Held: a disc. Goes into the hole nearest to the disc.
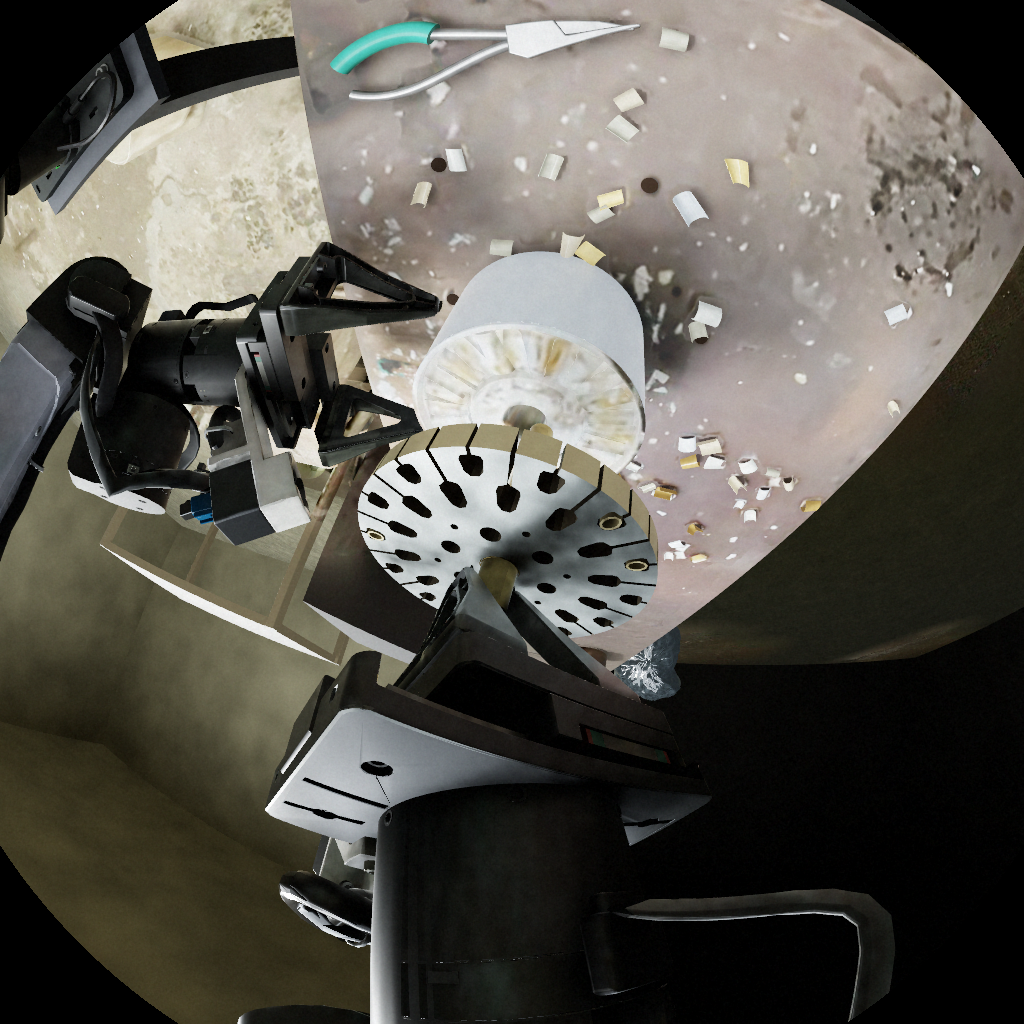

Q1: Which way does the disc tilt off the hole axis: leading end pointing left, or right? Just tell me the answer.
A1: right

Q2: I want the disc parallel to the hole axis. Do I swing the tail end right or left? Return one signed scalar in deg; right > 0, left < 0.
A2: 3

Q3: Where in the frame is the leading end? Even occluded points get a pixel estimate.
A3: [541, 432]

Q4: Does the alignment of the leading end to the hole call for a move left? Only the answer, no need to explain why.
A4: yes

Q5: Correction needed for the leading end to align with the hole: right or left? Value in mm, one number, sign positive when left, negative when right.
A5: 10

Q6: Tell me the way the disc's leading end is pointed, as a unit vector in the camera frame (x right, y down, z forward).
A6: [0.24, -0.73, 0.64]

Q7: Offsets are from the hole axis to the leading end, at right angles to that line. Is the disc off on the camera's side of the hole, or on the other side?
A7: the camera's side

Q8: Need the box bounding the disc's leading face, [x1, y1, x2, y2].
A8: [529, 423, 553, 442]

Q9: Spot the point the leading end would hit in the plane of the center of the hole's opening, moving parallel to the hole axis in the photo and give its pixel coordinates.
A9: [543, 423]

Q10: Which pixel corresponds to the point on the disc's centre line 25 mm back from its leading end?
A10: [532, 462]

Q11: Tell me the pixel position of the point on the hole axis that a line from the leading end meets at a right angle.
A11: [523, 430]

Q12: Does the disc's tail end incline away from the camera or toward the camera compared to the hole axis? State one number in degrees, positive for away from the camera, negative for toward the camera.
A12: -10

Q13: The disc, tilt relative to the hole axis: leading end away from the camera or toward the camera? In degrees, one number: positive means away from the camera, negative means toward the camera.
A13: 10

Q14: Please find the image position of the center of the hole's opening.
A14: [525, 421]

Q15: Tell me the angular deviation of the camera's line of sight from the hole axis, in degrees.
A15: 48°
